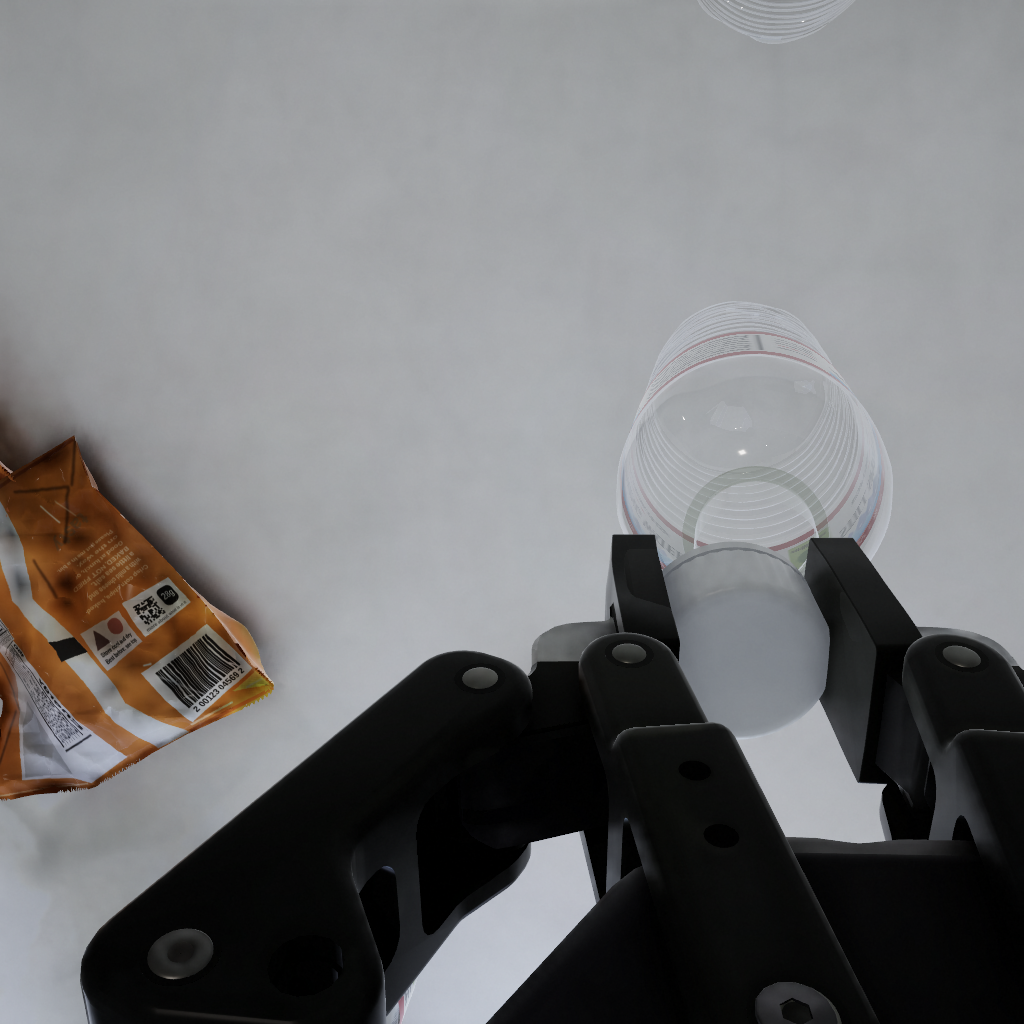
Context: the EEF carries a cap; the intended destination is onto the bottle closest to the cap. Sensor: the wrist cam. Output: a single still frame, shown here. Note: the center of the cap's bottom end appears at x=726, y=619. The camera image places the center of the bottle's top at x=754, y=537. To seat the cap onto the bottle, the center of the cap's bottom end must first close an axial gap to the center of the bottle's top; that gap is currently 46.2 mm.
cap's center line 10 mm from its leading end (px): x=737, y=649
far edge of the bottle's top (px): x=759, y=604
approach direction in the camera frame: [0.19, -0.29, 0.94]
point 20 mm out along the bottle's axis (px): x=758, y=571
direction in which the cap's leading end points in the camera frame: [0.03, -0.37, 0.93]
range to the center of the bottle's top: 21.5 cm
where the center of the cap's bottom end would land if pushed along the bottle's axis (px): x=723, y=532
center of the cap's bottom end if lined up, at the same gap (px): x=765, y=626
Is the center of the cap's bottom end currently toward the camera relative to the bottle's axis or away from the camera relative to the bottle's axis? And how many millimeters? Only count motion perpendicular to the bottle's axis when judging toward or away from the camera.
toward, 1.6 mm
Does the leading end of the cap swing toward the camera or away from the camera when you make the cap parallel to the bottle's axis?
away
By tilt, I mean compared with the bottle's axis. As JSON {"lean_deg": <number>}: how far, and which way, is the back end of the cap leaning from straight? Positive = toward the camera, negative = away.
{"lean_deg": -6}
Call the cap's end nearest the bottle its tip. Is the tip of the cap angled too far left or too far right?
Too far left
